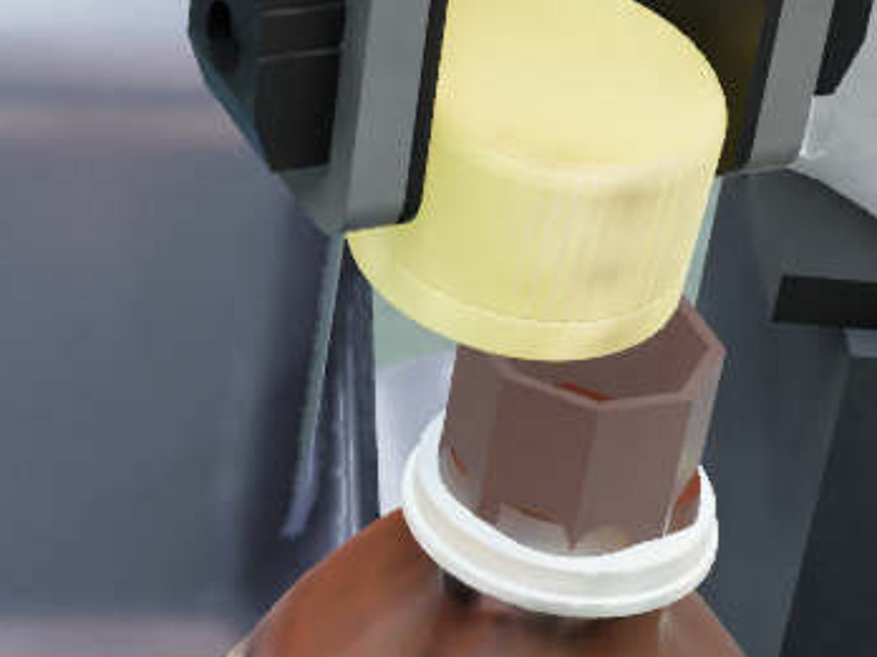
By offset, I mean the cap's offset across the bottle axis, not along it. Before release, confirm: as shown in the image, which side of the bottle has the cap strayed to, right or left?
Left
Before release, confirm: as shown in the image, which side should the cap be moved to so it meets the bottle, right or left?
Right
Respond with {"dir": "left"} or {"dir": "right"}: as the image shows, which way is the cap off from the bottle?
{"dir": "left"}
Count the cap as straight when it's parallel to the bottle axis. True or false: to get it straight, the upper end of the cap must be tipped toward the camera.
False
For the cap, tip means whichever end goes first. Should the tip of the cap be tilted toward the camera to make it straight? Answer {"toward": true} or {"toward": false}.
{"toward": true}
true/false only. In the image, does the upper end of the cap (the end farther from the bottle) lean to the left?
false
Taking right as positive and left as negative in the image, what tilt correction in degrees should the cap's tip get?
3°
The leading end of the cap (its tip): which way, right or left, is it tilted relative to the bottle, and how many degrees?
Left, 3°
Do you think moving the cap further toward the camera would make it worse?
Yes
